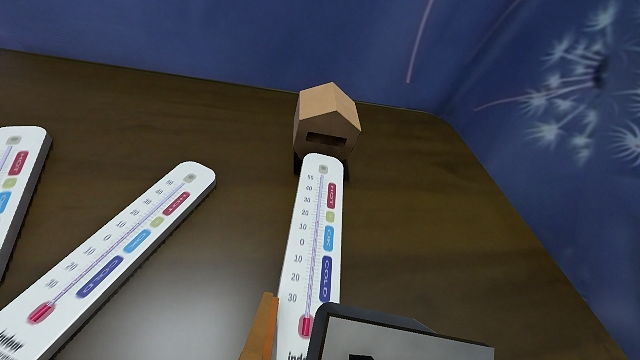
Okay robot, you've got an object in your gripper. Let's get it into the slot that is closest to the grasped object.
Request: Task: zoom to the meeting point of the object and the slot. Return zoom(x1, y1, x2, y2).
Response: zoom(260, 90, 470, 300)
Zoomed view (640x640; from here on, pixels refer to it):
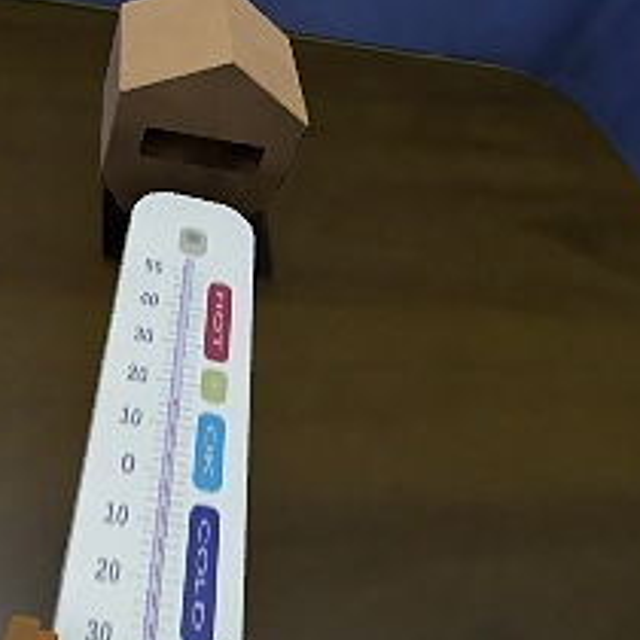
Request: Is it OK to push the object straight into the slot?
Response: Not yet. Swing the object's rear end 7.0 degrees to the right and 2.2 degrees further from the camera, pivoting on its leading end. Shift the object 3 mm to the right and 8 mm nearer to the camera. Then slide it straight in.
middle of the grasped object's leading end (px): (193,209)
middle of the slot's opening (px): (202,151)
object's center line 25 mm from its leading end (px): (185,281)
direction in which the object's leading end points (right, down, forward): [0.08, -0.73, 0.68]
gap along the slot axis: 13 mm
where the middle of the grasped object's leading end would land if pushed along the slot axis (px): (190,175)
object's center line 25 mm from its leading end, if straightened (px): (198,283)
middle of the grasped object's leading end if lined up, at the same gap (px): (205,185)
